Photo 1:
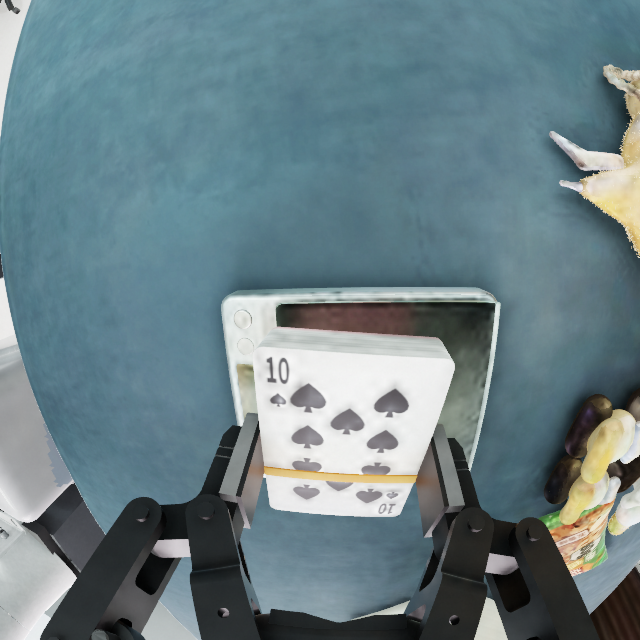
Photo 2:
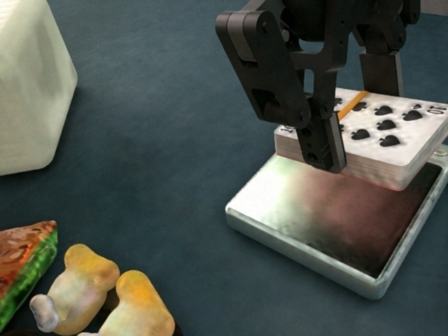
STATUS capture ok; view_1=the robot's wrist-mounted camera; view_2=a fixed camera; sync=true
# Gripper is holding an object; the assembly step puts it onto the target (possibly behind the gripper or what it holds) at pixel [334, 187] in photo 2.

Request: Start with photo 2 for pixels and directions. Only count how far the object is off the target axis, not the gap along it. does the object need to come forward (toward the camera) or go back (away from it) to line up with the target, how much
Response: forward, 15 mm
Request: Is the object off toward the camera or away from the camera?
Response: away from the camera
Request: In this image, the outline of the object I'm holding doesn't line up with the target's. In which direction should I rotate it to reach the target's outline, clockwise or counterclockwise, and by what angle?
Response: Counterclockwise, 5°.
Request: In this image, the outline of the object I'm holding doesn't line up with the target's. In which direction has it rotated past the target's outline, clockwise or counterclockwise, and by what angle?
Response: Clockwise, 5°.
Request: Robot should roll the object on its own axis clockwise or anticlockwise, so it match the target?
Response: anticlockwise
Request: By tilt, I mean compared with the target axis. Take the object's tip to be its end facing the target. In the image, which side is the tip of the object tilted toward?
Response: Right
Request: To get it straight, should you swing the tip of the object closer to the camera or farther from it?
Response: farther
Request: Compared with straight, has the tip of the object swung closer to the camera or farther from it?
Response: closer
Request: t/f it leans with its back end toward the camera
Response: false
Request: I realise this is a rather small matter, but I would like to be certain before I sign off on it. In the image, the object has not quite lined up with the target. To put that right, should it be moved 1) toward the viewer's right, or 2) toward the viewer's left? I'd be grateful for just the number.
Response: 2
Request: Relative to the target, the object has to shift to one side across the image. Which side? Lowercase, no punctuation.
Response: left
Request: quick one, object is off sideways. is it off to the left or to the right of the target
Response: to the right
